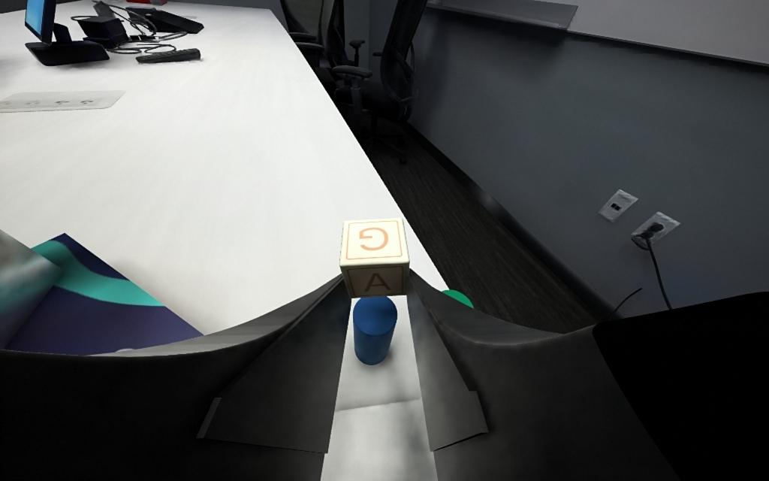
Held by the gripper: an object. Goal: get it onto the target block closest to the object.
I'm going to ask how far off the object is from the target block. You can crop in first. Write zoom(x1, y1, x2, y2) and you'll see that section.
zoom(300, 210, 460, 370)
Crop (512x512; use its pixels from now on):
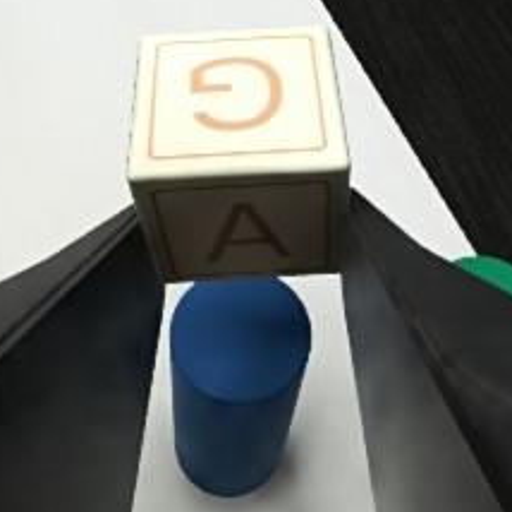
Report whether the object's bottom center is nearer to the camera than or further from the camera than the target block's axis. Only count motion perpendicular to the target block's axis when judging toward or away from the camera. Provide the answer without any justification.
Further
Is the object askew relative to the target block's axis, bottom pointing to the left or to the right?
Right
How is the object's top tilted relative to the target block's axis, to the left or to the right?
Left
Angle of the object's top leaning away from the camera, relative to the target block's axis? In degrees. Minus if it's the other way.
-1.2
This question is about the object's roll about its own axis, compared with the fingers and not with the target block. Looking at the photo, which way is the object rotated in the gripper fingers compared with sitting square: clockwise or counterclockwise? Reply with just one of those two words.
counterclockwise
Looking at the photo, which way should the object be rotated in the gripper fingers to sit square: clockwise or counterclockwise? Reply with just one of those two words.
clockwise
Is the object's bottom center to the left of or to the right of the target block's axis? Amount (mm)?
Left, 1 mm
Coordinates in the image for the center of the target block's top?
(241, 329)
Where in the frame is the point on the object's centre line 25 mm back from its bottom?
(242, 112)
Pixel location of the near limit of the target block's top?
(233, 403)
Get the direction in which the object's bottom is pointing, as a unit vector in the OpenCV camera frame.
[0.02, 0.67, 0.74]
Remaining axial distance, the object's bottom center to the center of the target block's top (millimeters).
33 mm
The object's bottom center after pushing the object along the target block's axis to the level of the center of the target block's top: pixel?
(240, 301)
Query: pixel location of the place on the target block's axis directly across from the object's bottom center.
(250, 239)
